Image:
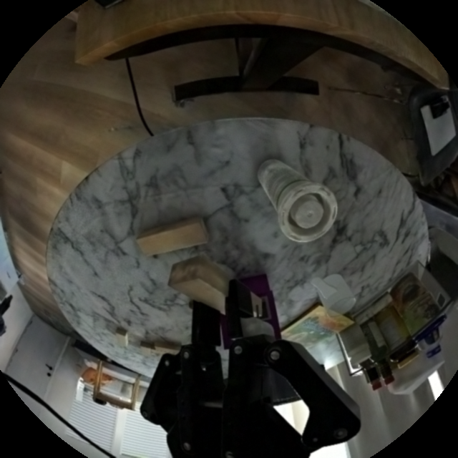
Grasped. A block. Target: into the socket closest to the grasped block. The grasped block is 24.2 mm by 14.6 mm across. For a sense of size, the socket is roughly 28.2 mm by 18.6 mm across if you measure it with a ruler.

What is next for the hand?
Tilt the block's tail end 21.7° to the right and 13.7° toward the bottom of the picture, pivoting on its leading end. Twist it 5.3° anticlockwise, as seen from its tail end. Then push it straight in.
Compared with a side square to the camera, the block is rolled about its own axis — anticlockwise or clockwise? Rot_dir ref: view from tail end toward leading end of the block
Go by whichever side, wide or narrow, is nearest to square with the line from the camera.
Anticlockwise
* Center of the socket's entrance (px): (251, 310)
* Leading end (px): (248, 309)
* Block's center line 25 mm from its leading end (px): (232, 300)
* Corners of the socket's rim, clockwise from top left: (234, 303), (264, 298), (268, 317), (237, 323)
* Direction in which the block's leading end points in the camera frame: [0.54, 0.59, 0.60]
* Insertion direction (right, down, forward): [0.20, 0.46, 0.86]
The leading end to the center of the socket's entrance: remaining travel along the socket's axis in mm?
Hard to tell when looking along the axis: roughly 0 to 19 mm. A side view would settle it.
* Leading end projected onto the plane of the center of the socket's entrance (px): (250, 310)
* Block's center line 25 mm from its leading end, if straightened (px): (245, 308)
